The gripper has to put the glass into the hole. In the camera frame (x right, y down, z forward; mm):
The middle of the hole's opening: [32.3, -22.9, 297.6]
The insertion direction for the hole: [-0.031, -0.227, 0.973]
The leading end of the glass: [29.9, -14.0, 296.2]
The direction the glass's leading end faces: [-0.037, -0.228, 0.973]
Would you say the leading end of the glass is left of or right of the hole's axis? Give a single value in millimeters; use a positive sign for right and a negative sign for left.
-3

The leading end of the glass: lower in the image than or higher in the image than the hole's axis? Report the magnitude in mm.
8 mm lower

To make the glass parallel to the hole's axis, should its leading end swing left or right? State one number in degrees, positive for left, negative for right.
0
